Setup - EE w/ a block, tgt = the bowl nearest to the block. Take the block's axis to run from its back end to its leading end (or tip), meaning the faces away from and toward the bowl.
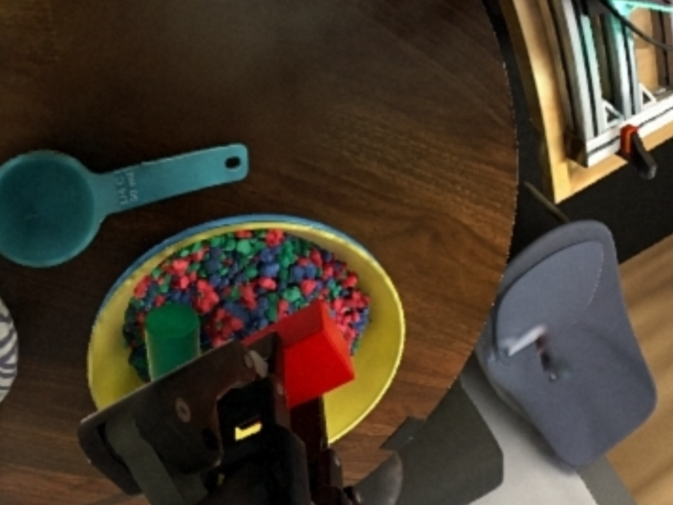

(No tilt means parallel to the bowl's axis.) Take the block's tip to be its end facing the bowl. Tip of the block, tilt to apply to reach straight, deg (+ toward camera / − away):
11°
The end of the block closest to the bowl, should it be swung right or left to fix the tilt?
It should be swung left.
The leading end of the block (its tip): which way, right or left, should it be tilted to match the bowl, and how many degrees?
Left, 11°
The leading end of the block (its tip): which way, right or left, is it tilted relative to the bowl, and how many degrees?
Right, 11°
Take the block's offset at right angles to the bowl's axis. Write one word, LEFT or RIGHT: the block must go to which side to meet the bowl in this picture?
LEFT
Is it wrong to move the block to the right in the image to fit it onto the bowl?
Yes
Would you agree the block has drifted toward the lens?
Yes
